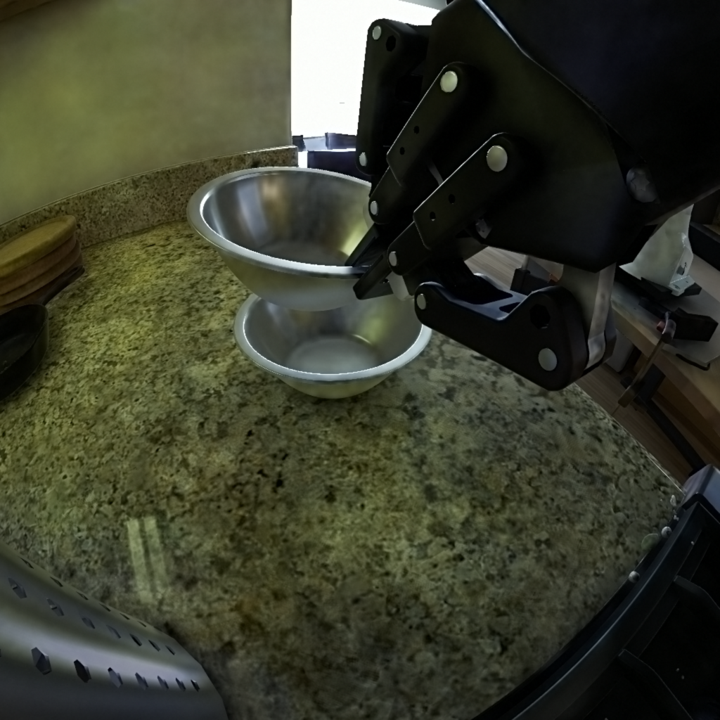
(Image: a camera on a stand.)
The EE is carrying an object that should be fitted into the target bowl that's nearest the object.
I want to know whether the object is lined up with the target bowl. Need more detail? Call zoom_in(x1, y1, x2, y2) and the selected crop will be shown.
zoom_in(100, 120, 470, 490)
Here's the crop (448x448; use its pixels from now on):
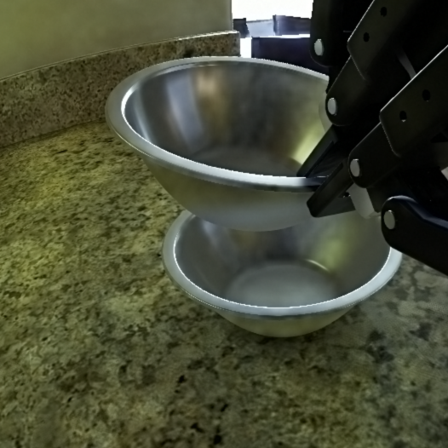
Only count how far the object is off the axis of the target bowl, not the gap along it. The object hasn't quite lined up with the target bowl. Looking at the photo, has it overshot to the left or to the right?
It has overshot to the left.
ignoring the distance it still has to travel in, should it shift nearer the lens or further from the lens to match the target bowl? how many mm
further from the lens, 7.1 mm
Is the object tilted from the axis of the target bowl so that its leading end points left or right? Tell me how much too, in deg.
11° left
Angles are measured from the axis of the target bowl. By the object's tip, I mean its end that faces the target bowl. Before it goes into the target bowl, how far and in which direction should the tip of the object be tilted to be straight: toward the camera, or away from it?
7° toward the camera
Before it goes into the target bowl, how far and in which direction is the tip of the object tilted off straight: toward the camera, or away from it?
7° away from the camera
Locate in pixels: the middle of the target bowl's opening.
x=281, y=232
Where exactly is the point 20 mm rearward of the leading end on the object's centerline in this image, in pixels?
x=251, y=154
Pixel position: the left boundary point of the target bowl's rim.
x=173, y=239
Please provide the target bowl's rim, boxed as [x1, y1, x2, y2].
[173, 184, 391, 306]
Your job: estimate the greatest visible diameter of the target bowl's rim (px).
218
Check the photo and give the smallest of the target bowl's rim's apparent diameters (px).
122
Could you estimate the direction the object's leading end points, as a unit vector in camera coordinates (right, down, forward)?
[-0.22, 0.68, 0.70]
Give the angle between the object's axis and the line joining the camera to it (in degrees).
56
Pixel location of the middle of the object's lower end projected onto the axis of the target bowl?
x=280, y=179
